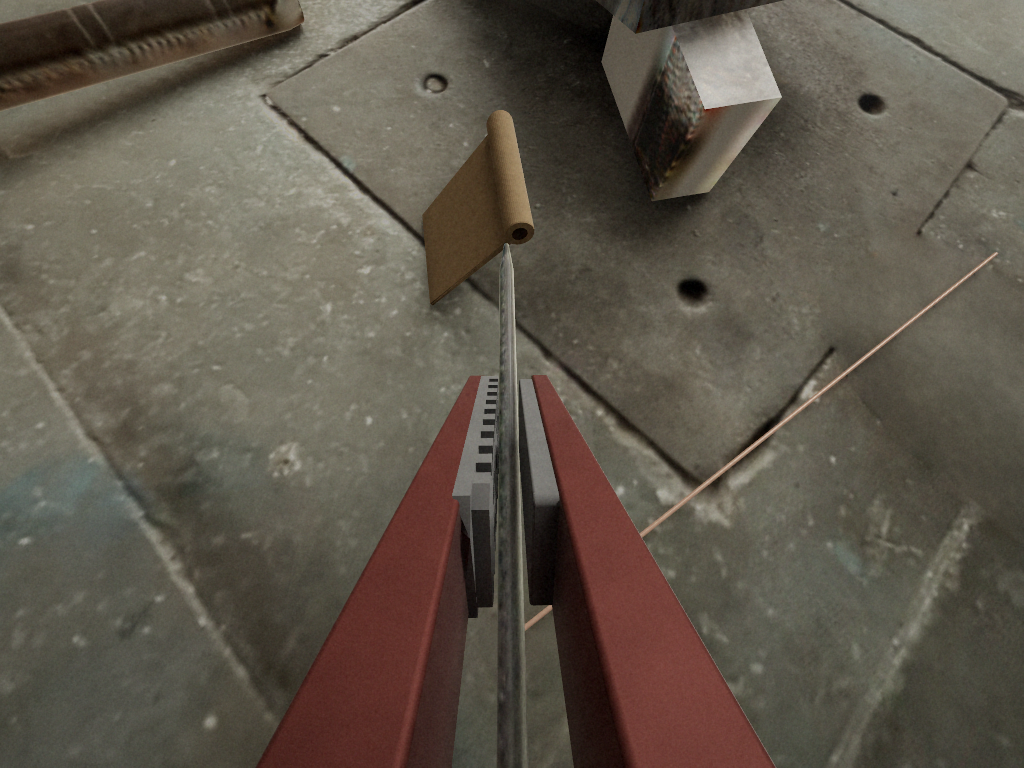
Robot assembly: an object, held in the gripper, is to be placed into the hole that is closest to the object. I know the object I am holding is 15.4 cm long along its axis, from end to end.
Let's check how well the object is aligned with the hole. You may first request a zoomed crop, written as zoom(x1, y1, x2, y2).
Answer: zoom(460, 210, 570, 320)
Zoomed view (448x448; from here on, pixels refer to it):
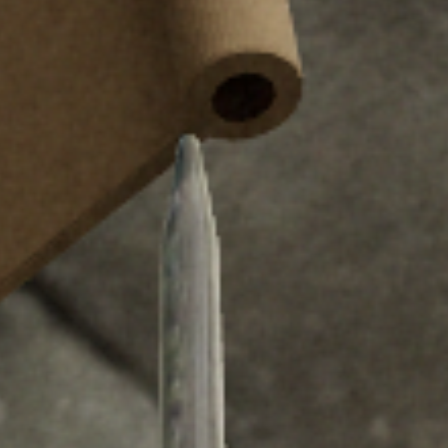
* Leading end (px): (188, 144)
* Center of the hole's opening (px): (243, 97)
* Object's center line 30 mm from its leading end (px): (191, 376)
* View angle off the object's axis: 36°
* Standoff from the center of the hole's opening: 0.44 cm
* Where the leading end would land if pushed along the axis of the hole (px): (182, 106)
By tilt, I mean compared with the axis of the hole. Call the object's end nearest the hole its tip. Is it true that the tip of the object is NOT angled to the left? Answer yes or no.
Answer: yes
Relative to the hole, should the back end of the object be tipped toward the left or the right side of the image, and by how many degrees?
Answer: Toward the right side, 5 degrees
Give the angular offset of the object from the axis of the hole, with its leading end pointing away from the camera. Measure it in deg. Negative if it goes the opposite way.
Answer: 15
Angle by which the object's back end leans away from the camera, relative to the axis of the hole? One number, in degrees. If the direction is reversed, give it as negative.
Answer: -15
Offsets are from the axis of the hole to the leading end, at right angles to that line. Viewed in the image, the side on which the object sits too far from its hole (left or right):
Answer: Left
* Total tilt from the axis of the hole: 16°
